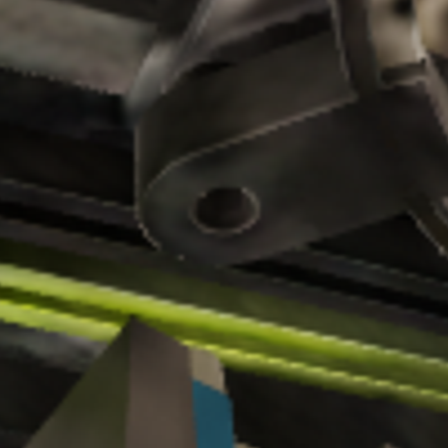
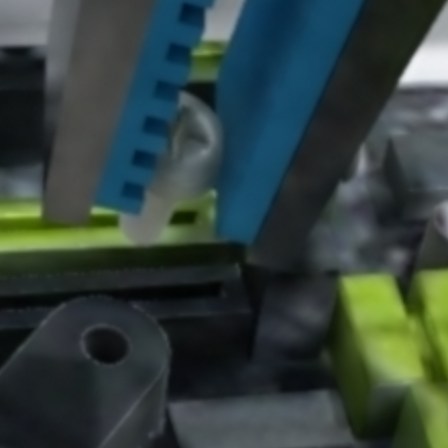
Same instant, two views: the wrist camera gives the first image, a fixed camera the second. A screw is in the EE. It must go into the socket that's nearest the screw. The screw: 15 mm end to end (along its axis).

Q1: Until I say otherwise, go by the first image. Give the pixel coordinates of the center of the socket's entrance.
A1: [225, 211]

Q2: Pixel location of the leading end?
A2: [189, 368]

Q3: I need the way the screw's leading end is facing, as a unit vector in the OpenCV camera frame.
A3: [0.01, -0.58, 0.81]

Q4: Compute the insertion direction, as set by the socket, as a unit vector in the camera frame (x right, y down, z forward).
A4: [0.03, -0.79, 0.61]

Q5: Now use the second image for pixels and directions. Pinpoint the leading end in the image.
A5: [140, 226]

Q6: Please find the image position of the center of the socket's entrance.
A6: [106, 344]

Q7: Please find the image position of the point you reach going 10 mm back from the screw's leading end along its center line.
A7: [165, 166]

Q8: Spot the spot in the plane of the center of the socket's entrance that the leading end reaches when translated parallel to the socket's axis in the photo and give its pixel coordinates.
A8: [129, 327]

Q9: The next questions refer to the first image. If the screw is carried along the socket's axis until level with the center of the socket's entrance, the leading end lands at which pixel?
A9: [179, 219]

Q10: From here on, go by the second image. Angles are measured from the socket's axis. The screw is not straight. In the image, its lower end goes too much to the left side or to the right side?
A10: left

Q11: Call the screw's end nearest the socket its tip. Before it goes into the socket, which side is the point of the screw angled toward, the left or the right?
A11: It's angled toward the left.

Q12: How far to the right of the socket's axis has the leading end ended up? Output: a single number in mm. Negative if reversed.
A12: +2.0

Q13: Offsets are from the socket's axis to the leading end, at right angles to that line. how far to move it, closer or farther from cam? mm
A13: closer, 2.5 mm

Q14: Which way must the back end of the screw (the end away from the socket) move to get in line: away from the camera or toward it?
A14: Away from the camera

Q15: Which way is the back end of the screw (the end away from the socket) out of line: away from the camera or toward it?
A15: Toward it

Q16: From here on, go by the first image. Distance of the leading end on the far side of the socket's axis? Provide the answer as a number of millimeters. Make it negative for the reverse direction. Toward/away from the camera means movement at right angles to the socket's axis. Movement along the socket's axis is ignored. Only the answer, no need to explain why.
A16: +0.5

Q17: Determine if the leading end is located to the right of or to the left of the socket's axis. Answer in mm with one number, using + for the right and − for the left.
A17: -3.1

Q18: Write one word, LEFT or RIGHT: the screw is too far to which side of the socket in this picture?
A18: LEFT
